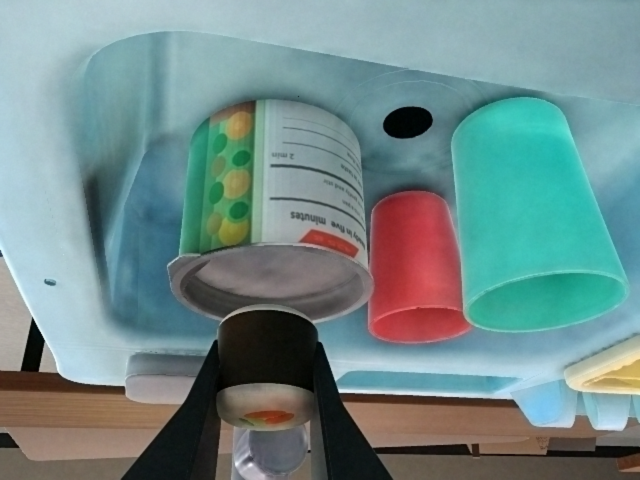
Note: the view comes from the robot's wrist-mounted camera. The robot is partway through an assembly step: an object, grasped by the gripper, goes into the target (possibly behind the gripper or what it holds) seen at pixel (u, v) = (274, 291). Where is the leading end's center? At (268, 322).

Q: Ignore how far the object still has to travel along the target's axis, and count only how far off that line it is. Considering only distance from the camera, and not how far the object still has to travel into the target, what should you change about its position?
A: Move it closer to the camera
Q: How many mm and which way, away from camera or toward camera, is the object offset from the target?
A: 4.5 mm away from the camera.
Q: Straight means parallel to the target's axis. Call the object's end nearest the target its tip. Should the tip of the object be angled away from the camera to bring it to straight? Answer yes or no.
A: no
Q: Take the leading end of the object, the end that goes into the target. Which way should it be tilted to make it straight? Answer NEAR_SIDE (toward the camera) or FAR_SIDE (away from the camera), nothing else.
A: NEAR_SIDE
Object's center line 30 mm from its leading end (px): (266, 412)
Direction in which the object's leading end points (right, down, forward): [-0.03, -0.84, 0.54]
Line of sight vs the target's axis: 66°
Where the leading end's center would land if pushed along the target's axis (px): (268, 296)
